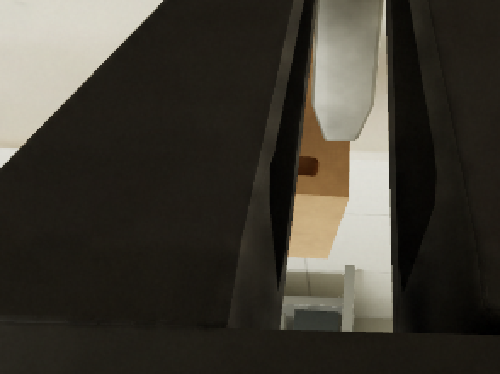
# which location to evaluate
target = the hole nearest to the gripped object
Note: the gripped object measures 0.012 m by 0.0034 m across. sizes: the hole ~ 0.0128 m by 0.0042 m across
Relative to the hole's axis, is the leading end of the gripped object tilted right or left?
Right
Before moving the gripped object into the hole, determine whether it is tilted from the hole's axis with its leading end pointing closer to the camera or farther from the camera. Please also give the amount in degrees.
Closer, 10.1°
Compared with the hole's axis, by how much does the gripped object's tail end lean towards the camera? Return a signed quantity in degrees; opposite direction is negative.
-10.1
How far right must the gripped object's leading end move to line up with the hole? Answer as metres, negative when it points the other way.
-0.009
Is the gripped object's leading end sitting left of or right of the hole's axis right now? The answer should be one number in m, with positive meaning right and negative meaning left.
+0.009
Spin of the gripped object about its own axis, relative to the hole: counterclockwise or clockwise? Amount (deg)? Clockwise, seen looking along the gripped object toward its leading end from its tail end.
Counterclockwise, 1.2°
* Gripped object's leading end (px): (340, 136)
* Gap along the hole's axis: 0.016 m
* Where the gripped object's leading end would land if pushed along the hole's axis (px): (330, 171)
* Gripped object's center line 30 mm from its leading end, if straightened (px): (365, 54)
